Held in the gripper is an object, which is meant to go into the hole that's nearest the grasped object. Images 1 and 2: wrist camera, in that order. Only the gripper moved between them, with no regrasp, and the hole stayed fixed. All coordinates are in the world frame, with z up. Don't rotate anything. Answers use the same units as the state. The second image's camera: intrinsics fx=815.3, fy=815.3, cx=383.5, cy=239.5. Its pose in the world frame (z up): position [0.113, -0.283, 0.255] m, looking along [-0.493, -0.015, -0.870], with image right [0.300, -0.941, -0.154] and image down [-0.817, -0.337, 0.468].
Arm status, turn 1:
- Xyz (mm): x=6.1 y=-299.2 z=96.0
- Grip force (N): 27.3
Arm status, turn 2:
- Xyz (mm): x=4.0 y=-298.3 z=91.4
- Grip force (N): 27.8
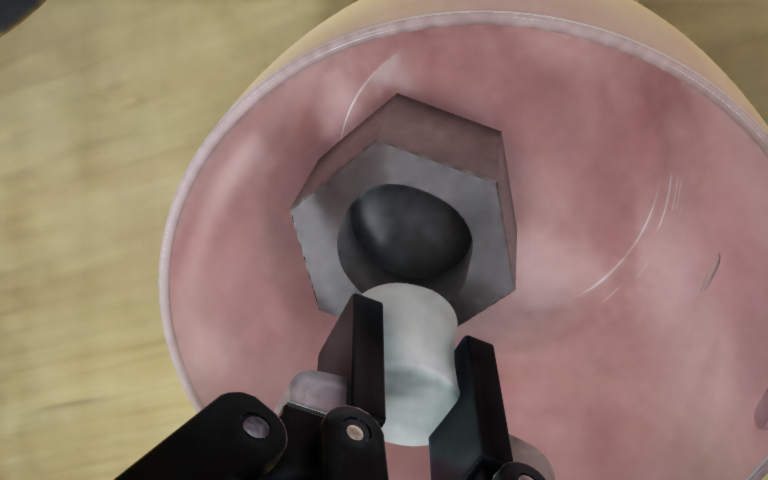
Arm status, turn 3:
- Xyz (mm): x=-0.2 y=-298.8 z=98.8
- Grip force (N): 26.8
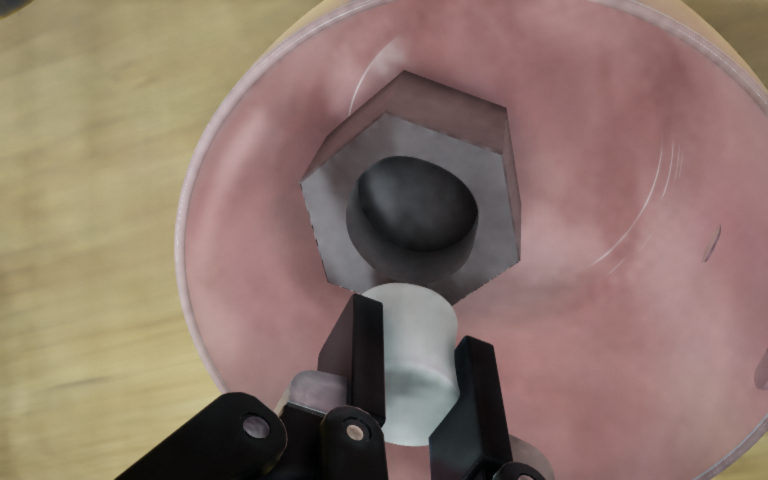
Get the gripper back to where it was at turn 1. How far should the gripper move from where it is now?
x=6.3 y=-0.4 z=-2.8
